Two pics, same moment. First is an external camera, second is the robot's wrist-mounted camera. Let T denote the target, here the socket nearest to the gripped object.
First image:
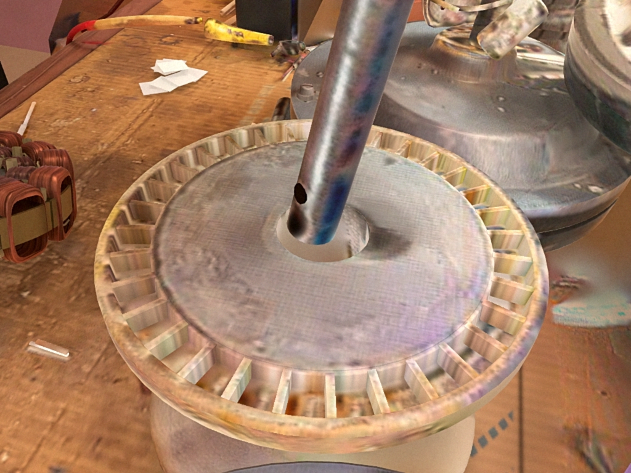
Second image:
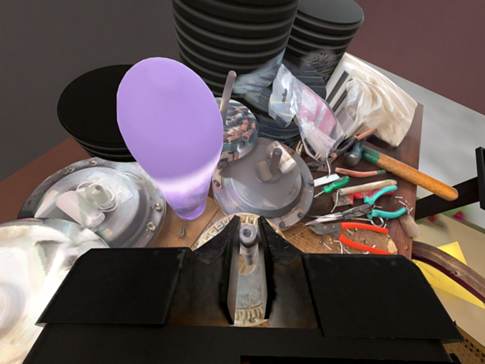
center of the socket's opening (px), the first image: (323, 229)
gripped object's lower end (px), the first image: (311, 228)
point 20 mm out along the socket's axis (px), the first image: (326, 173)
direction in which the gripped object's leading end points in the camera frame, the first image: [-0.22, 0.72, 0.66]
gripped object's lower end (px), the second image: (249, 259)
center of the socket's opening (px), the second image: (244, 262)
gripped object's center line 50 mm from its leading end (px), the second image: (248, 251)
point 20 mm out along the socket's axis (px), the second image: (247, 260)
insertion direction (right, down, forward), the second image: [-0.14, 0.46, 0.88]
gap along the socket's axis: 4.2 mm
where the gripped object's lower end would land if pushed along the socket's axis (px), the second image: (248, 259)
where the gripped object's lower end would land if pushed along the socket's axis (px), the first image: (310, 239)
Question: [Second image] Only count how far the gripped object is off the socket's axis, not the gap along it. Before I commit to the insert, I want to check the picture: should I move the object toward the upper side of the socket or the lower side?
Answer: Move it toward the lower side in the picture.
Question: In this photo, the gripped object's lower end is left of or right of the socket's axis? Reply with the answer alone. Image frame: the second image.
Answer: right
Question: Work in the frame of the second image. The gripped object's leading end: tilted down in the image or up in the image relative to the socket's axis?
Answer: down
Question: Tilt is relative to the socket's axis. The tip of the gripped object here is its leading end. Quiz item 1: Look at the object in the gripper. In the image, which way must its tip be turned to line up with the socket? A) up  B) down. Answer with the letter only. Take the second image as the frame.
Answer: A
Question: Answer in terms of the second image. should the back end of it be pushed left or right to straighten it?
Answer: right
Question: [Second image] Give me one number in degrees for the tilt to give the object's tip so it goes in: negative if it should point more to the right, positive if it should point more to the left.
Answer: +10°
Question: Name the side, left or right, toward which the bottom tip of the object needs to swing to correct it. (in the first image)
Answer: right
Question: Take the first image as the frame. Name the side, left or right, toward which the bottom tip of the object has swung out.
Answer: left
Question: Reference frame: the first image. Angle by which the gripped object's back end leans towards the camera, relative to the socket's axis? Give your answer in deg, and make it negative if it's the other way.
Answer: 0
